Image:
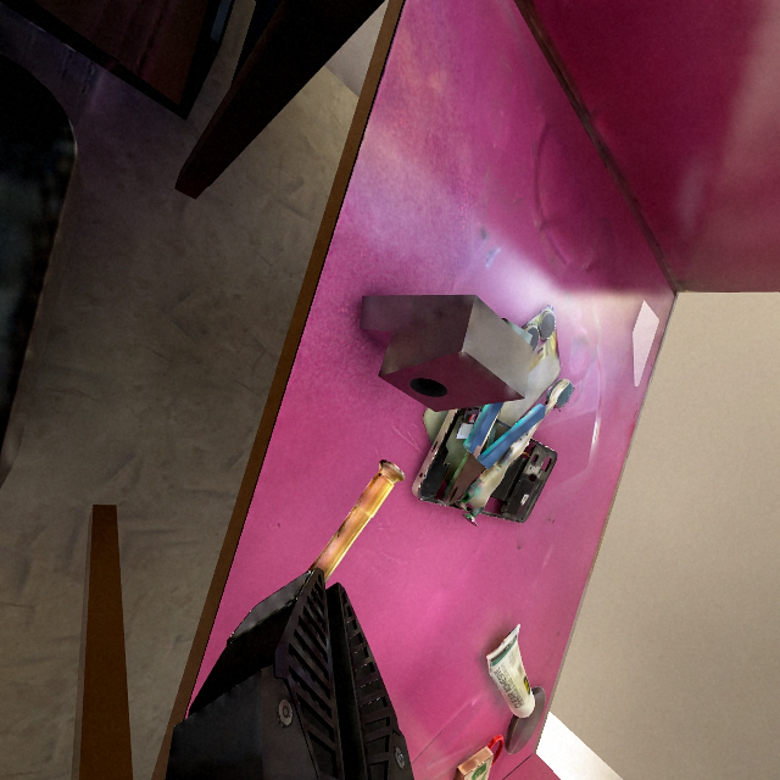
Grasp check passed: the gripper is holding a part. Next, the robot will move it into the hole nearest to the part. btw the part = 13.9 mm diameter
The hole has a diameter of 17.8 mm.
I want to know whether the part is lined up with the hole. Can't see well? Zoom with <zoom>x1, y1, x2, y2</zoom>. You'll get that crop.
<zoom>270, 350, 560, 640</zoom>
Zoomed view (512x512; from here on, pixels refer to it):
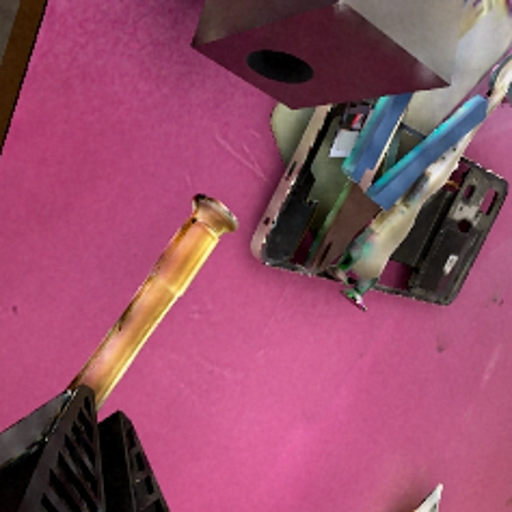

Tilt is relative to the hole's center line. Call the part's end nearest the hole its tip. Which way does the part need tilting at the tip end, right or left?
Left

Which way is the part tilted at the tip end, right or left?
Right

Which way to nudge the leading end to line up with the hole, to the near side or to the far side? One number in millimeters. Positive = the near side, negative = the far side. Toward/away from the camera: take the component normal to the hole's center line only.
11.1

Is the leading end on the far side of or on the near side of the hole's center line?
far side

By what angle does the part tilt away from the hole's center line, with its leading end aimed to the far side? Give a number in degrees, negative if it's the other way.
5.9

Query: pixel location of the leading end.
[218, 207]

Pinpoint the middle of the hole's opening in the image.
[279, 67]

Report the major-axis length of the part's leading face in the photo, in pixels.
54 px

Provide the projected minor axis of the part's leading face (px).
15 px

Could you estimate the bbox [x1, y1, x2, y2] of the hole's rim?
[246, 50, 313, 83]

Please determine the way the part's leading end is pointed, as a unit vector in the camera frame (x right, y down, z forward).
[0.56, -0.70, 0.43]

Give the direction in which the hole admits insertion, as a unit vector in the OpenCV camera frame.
[0.28, -0.88, 0.39]

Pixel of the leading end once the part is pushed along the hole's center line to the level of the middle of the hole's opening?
[256, 78]

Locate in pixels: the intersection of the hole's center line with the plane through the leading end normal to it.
[241, 203]
